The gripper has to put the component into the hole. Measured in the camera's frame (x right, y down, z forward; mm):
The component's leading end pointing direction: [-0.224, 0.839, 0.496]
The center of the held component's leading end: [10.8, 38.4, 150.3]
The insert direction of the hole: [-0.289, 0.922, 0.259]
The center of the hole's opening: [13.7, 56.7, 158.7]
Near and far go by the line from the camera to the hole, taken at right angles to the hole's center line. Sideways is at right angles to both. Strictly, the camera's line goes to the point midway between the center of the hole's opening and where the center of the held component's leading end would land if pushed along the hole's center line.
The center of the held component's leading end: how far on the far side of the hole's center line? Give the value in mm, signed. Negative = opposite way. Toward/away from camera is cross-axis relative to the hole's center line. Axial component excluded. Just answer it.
-5.3

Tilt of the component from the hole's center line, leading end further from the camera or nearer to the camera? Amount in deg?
15° further

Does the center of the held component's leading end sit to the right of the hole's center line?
no
